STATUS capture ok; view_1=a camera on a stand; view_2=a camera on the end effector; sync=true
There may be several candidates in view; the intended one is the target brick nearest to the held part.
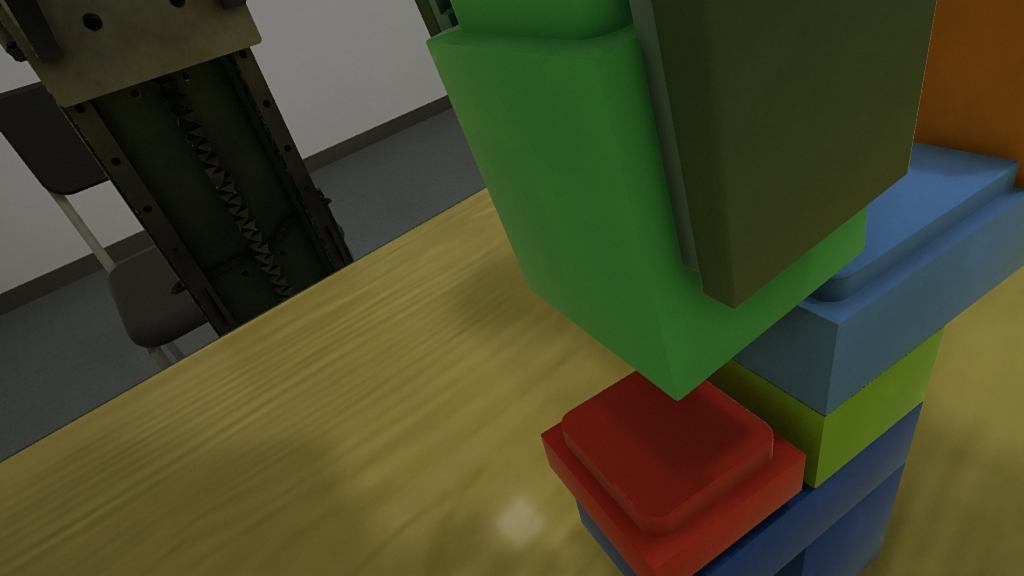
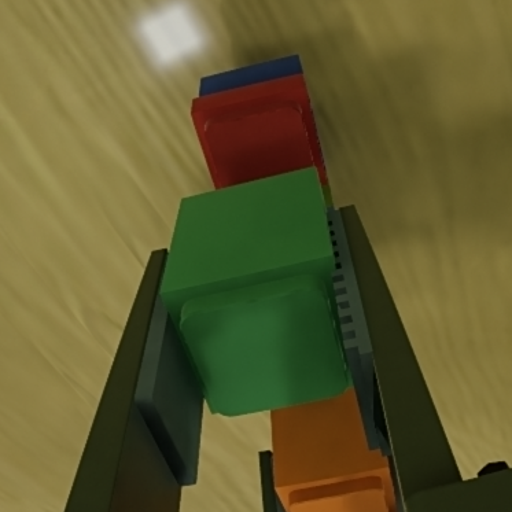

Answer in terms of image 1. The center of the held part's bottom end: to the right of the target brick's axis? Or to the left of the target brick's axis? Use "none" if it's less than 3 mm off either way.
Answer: right

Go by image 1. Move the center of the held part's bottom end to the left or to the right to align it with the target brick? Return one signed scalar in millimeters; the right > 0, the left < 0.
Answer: -4.4

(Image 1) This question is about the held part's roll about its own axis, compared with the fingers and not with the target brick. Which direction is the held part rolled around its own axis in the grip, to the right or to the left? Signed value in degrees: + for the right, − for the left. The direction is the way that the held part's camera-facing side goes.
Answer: 0

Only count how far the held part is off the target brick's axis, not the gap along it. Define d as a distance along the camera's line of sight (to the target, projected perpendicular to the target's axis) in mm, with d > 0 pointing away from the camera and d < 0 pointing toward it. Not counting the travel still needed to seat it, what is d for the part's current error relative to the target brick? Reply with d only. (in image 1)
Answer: 1.9

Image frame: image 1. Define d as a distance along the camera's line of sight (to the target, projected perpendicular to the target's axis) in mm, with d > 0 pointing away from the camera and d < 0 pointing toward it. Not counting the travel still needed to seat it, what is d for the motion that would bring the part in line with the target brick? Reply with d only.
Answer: -1.9

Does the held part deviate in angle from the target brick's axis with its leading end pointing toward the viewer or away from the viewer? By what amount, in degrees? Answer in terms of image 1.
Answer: away, 5°

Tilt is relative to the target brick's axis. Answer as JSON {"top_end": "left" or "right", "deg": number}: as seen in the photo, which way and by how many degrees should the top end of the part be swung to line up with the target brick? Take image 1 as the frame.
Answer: {"top_end": "right", "deg": 6}

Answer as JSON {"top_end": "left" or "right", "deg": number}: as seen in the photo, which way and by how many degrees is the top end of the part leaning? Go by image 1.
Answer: {"top_end": "left", "deg": 6}
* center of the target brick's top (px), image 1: (660, 425)
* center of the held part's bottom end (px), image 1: (678, 271)
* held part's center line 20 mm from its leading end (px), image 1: (653, 144)
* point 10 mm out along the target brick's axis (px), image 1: (656, 384)
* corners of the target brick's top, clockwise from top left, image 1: (552, 418), (666, 349), (785, 433), (652, 530)
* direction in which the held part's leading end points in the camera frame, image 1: [0.33, 0.74, 0.59]
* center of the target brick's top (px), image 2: (261, 158)
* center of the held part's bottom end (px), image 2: (265, 240)
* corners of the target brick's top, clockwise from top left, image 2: (200, 127), (300, 104), (319, 188), (226, 208)
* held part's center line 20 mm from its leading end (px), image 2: (265, 288)
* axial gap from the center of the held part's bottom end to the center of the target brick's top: 30.3 mm
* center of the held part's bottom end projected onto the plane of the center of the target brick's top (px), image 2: (261, 173)
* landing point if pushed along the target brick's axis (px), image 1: (686, 416)
